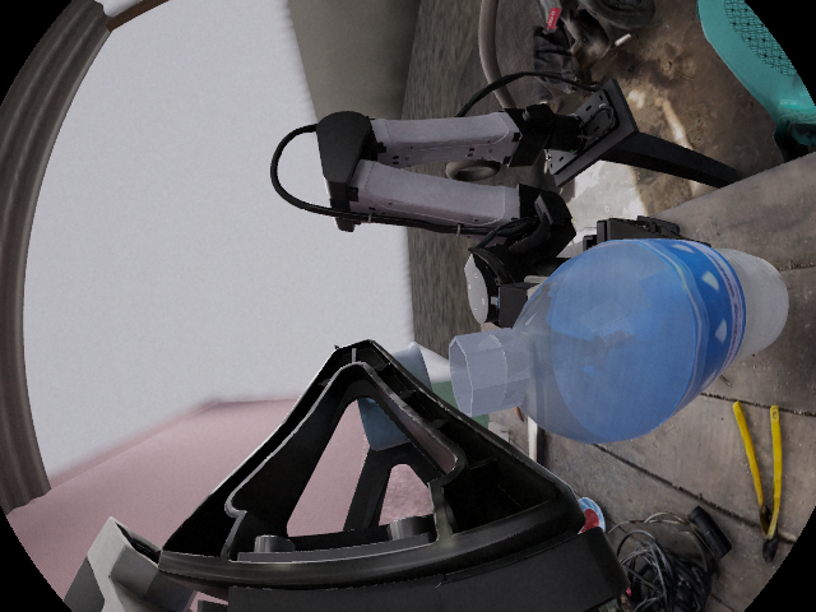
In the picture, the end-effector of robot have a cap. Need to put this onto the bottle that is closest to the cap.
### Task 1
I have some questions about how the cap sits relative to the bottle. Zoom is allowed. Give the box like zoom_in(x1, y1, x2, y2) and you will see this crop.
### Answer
zoom_in(330, 300, 500, 470)
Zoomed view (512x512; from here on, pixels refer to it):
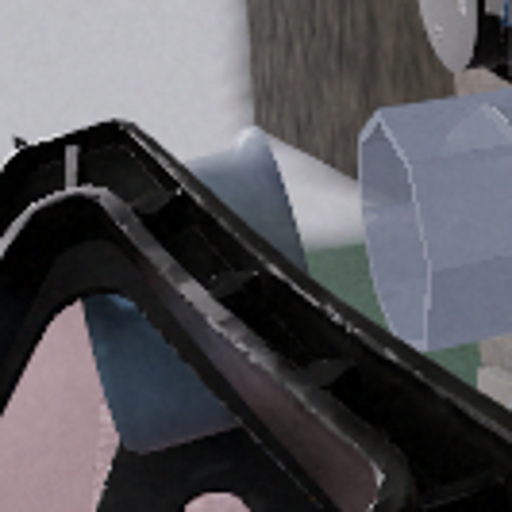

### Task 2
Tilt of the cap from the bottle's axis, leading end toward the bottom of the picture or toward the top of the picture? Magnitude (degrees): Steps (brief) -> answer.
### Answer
Leading end at (287, 271)
20 mm back along its center line: (107, 310)
If it were straight, that would be at (104, 294)
The difference has a component of 17.0 px toward the bottom of the picture
At about 9.06 px/mm, that's 17.0 / 9.06 = 1.9 mm
Its rear end leans asin(1.9 / 20) = 5° that way, so its leading end points toward the top of the picture
=> 5 degrees up

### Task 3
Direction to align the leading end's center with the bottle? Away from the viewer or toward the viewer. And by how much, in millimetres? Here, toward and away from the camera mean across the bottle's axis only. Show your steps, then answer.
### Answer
Leading end at (287, 271), bottle at (389, 235)
Gap along the axis ≈ 11.4 mm
Pushed straight on, it lands at (387, 255)
Its miss has a component of 4.5 px away from the viewer
Scale that way ≈ 2.12 px/mm
Offset = 4.5 / 2.12 = 2.1 mm
=> 2.1 mm toward
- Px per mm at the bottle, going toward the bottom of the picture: 9.0
